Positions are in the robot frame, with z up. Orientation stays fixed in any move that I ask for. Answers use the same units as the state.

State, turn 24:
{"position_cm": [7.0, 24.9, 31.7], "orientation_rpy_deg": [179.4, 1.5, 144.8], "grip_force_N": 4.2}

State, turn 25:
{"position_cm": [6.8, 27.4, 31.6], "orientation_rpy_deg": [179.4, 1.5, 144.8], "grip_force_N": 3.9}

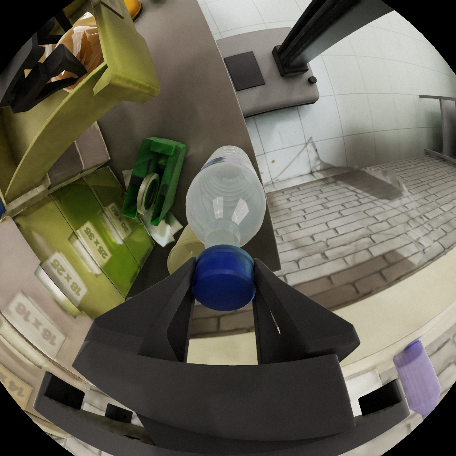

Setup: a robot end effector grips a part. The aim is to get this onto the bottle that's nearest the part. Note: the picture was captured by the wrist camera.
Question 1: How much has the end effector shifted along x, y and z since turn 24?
[-0.2, 2.5, -0.1]

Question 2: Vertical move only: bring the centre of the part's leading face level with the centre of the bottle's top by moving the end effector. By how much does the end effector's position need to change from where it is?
[0.0, 0.0, -3.0]
